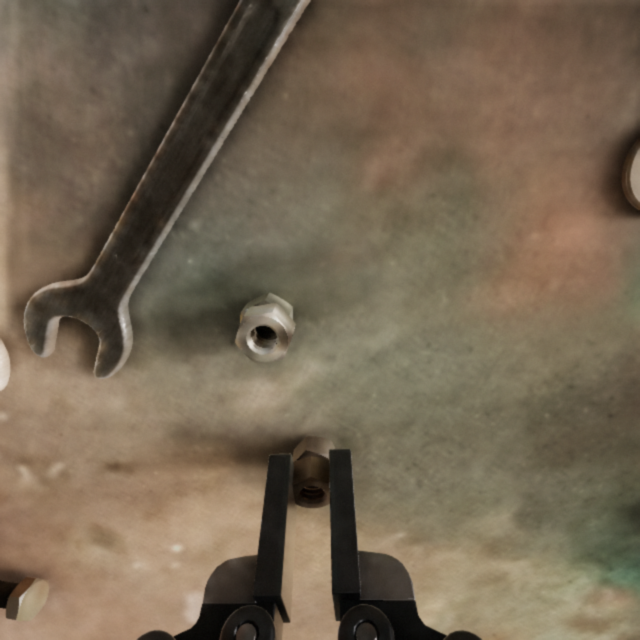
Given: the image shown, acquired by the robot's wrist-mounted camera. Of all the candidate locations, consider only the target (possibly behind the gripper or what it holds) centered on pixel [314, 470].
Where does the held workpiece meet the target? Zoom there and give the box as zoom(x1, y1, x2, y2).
zoom(280, 430, 390, 540)
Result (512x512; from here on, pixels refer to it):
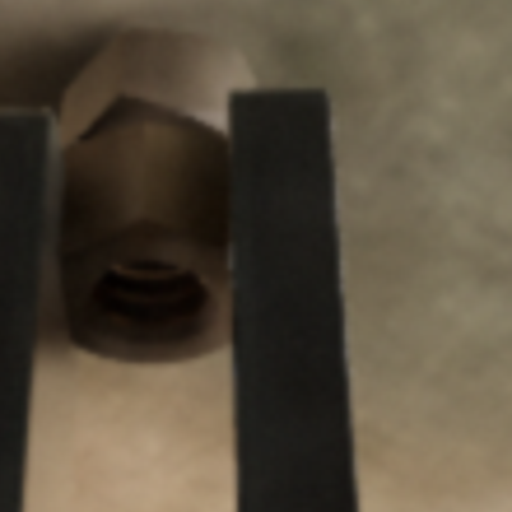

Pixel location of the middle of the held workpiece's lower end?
[152, 189]

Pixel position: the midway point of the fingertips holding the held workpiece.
[150, 195]

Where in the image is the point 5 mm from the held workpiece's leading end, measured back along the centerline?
[150, 253]

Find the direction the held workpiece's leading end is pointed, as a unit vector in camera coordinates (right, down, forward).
[0.00, -0.54, 0.84]

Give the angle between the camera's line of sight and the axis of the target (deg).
43 degrees

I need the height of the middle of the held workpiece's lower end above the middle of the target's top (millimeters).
4 mm

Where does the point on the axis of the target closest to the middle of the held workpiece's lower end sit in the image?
[157, 226]

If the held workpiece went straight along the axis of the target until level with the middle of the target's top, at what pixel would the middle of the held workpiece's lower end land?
[156, 151]

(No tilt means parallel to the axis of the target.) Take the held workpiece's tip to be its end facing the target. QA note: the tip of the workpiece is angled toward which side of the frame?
Left

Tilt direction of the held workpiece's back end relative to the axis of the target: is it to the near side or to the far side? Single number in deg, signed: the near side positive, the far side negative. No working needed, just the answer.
-11

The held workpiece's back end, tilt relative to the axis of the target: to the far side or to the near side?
Far side

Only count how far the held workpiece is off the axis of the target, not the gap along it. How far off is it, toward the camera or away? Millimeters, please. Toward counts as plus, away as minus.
+3 mm

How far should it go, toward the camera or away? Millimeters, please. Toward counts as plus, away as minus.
-3 mm
